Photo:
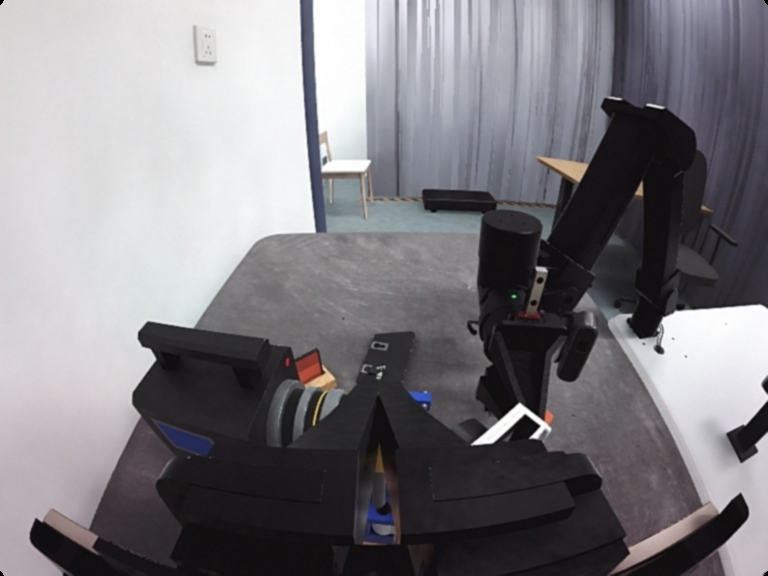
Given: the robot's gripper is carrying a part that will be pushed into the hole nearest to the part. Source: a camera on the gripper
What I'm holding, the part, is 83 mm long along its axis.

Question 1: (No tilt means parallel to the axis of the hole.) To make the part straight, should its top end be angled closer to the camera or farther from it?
It should be angled closer to the camera.
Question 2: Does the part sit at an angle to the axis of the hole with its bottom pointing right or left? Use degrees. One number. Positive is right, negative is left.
-1
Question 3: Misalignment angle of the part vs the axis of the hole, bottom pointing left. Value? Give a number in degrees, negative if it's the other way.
+1
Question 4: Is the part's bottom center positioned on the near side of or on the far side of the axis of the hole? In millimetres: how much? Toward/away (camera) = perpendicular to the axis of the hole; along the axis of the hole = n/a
near side, 1.7 mm
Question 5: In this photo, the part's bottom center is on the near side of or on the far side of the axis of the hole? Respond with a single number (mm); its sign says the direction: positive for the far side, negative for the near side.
-1.7
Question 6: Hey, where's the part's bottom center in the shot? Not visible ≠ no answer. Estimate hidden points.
[378, 505]
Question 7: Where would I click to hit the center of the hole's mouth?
[383, 508]
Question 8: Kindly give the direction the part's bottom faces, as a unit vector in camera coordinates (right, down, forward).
[-0.01, 0.88, 0.47]
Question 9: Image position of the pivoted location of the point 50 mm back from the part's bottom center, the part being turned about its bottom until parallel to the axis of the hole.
[375, 470]
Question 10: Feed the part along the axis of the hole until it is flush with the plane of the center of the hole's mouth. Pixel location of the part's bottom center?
[379, 511]
